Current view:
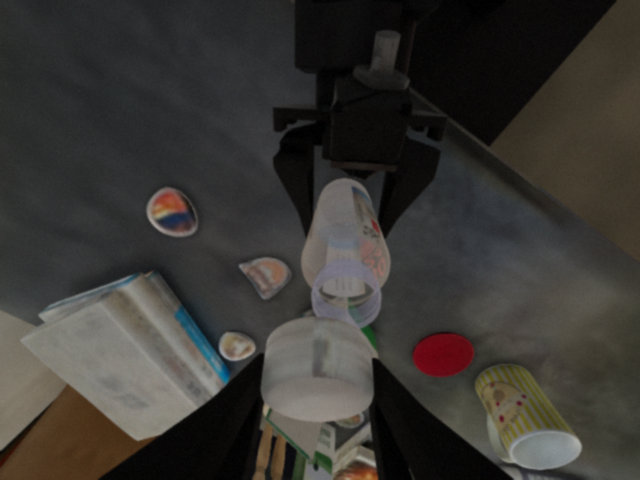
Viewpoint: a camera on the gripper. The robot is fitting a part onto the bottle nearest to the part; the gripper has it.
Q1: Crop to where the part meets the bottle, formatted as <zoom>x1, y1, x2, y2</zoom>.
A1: <zoom>210, 220, 440, 450</zoom>
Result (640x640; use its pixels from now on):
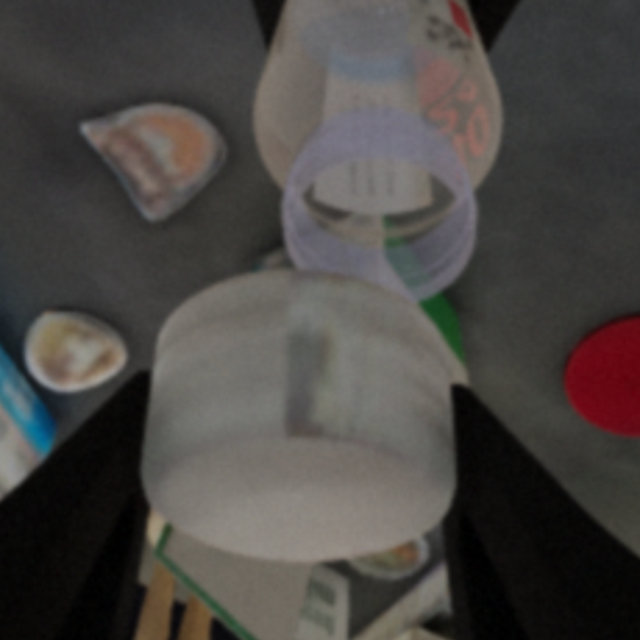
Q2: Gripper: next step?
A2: Swing the part's tail end 3 degrees to the left and 12 degrees toward the viewer, pivoting on its leading end. Move the part 11.5 mm to the right. Then push it straight on.
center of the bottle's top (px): (378, 235)
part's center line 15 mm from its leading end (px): (298, 460)
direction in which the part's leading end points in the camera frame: [0.02, -0.59, 0.81]
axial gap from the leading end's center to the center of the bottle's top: 28.6 mm
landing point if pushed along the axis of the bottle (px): (315, 232)
